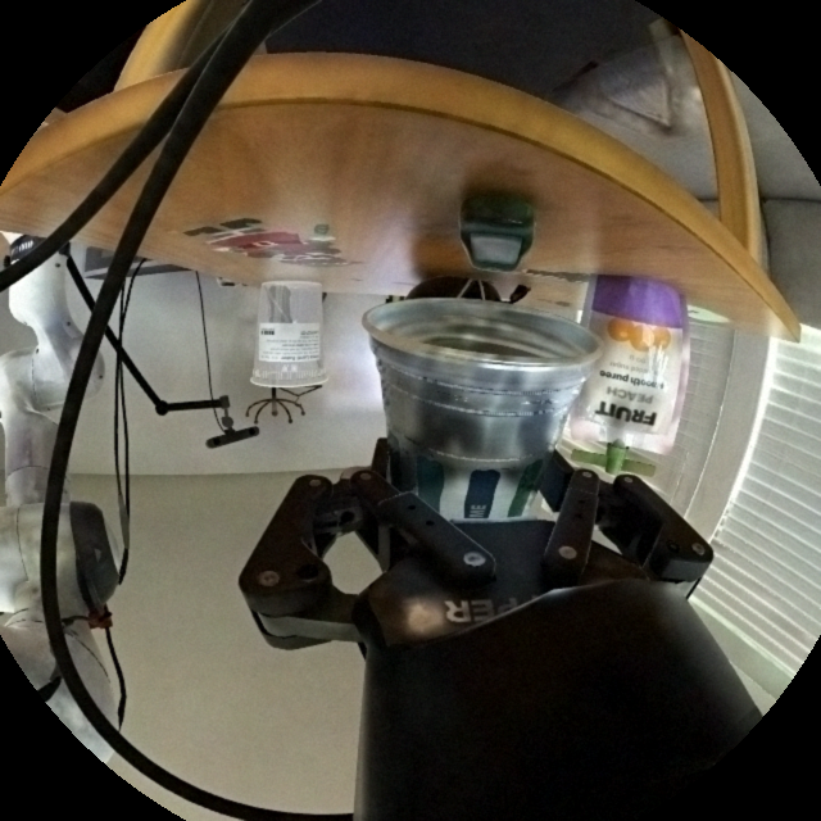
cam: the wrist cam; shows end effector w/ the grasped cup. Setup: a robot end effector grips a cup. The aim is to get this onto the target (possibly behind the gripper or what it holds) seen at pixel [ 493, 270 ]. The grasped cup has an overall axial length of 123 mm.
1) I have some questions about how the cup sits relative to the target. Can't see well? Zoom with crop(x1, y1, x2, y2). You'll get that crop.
crop(280, 140, 640, 500)
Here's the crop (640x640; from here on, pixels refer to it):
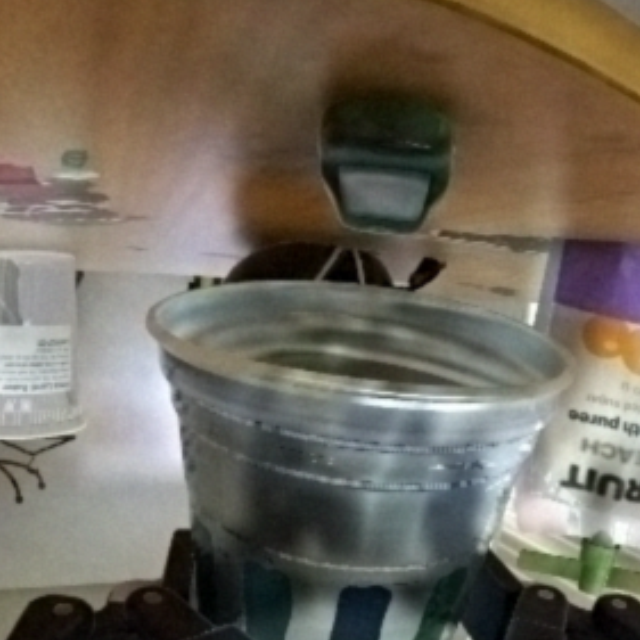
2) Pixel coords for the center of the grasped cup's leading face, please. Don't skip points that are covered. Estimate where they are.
(364, 314)
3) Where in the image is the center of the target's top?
(379, 231)
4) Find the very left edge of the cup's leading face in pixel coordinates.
(159, 297)
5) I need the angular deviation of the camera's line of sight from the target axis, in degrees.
80.2
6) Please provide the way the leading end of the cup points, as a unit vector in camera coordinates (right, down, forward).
[0.03, -0.87, -0.49]
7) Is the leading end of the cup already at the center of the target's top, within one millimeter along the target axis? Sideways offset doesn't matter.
no
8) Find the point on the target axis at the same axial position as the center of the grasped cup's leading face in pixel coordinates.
(372, 315)
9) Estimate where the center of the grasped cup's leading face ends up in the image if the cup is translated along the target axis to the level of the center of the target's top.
(371, 230)
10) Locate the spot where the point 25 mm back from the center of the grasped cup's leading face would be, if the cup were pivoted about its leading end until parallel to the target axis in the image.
(352, 423)
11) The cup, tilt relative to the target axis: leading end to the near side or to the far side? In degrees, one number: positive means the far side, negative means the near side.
-12.9
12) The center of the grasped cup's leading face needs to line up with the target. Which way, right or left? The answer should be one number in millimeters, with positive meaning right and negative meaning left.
+1.9
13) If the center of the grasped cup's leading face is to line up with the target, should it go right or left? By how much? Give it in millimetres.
1.9 mm right
